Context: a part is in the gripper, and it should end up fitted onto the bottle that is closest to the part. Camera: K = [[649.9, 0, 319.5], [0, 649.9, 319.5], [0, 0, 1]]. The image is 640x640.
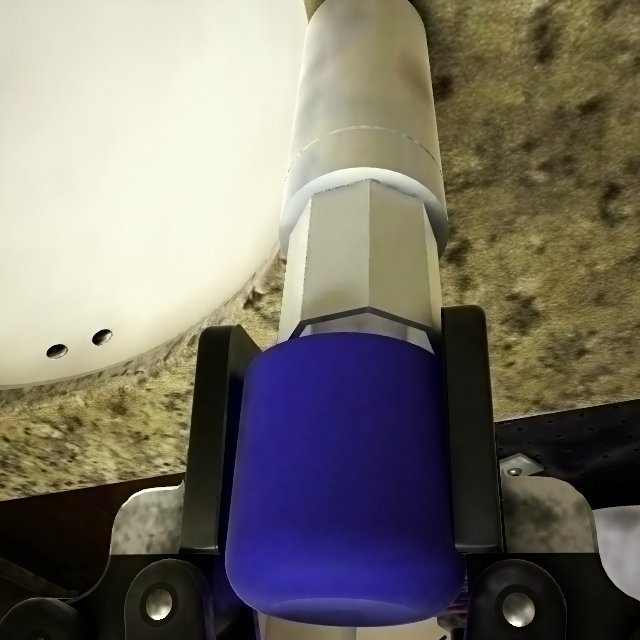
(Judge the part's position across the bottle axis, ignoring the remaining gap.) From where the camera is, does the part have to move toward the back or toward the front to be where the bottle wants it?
front
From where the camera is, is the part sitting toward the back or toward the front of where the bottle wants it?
back
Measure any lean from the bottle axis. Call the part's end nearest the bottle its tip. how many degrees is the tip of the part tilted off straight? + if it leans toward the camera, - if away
+6°
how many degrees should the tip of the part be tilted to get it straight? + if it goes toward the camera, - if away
-6°
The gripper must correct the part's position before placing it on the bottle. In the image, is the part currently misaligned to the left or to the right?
To the left
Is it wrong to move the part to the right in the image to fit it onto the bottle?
No
